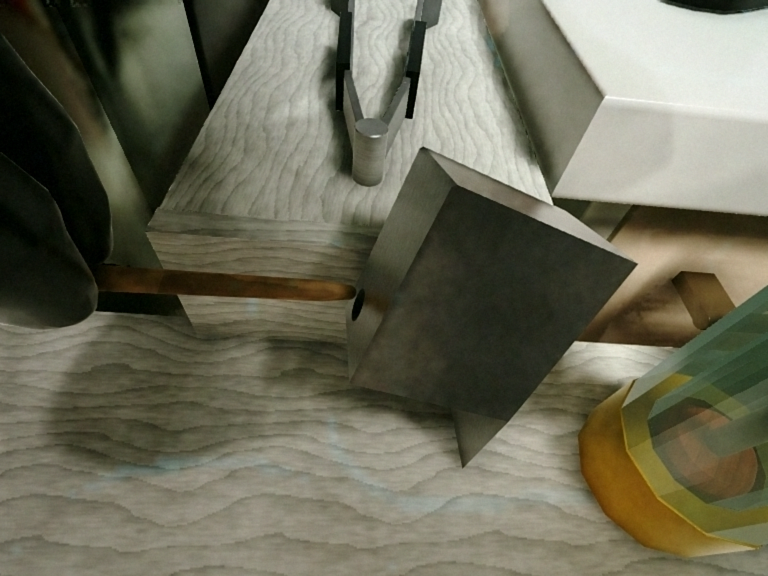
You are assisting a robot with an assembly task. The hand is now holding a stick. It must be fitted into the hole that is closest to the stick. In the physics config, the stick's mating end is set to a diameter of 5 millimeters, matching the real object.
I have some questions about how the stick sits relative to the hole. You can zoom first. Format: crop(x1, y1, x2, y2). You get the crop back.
crop(260, 210, 400, 350)
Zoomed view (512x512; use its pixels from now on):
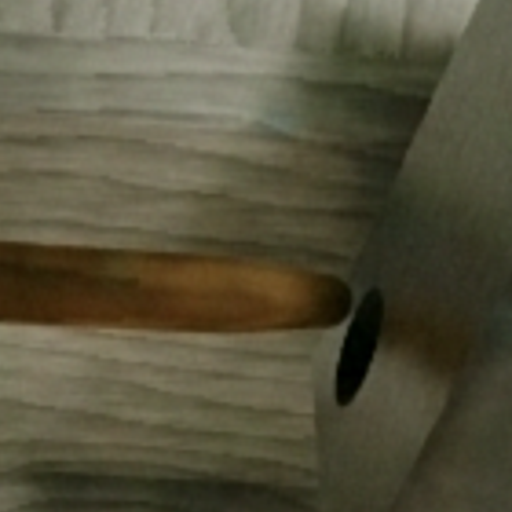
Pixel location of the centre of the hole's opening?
(358, 345)
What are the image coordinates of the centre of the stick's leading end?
(351, 302)
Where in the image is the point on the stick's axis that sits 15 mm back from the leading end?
(122, 289)
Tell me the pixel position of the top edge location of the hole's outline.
(377, 285)
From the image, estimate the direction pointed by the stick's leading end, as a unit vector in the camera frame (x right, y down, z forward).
[0.92, 0.06, 0.39]
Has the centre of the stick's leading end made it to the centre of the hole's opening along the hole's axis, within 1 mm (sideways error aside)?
yes
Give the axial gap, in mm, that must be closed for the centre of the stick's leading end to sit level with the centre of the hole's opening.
0.8 mm
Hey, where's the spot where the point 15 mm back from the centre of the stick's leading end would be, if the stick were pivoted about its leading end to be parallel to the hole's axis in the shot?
(129, 233)
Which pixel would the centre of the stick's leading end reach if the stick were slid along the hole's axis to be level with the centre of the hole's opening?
(362, 306)
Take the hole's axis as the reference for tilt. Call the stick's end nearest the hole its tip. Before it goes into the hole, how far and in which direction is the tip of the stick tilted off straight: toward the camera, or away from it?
5° away from the camera
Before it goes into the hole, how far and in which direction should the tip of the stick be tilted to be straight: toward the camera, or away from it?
5° toward the camera
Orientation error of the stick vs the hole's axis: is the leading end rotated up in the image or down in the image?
up
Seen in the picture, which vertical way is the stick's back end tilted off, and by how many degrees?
Down, 13°
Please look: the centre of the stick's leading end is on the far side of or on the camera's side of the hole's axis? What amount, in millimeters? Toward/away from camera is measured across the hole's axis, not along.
2.0 mm to the far side
